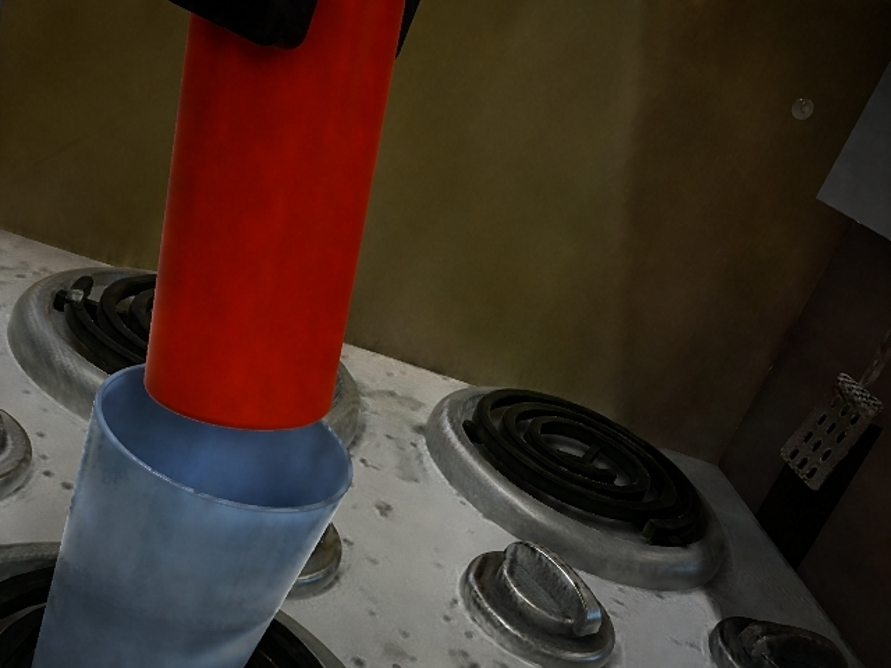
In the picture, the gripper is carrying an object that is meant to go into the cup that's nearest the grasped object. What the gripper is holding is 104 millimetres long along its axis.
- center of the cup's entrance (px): (229, 431)
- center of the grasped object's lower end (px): (238, 398)
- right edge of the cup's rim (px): (348, 473)
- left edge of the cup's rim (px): (105, 388)
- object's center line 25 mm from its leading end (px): (259, 264)
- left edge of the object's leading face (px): (144, 383)
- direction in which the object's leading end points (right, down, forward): [-0.19, 0.95, 0.24]
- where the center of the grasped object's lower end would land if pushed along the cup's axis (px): (225, 431)
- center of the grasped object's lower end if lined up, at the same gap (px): (242, 398)
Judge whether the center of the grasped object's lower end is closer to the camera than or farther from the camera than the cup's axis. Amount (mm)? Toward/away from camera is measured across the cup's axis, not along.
0.5 mm closer
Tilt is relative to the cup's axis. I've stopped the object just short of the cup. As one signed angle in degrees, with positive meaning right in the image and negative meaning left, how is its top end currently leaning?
-11°
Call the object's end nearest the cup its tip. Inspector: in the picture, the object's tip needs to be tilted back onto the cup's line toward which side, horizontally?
Left
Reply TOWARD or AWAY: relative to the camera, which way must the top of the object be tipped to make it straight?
TOWARD
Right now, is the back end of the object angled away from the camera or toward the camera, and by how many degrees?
Away from the camera, 6 degrees
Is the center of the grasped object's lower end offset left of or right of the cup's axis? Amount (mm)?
0.6 mm left
